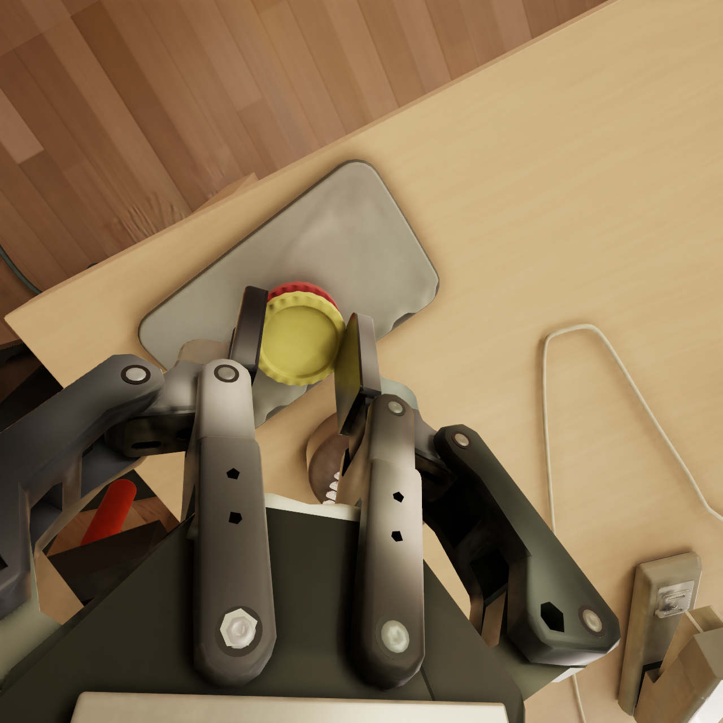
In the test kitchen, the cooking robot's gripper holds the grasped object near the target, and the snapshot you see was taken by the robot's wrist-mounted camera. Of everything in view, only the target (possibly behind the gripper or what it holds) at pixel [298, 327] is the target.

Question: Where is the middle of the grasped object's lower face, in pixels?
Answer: (298, 336)

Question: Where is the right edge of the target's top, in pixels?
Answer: (342, 323)

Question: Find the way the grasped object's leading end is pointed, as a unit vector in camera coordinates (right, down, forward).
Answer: [-0.17, -0.42, 0.89]

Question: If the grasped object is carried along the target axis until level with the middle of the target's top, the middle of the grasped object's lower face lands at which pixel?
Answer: (297, 321)

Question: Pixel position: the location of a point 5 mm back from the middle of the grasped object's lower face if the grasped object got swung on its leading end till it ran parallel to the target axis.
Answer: (299, 341)

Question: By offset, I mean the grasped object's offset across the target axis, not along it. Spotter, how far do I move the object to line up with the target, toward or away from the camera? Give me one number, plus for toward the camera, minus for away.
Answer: -2.4 mm

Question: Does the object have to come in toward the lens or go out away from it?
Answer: out
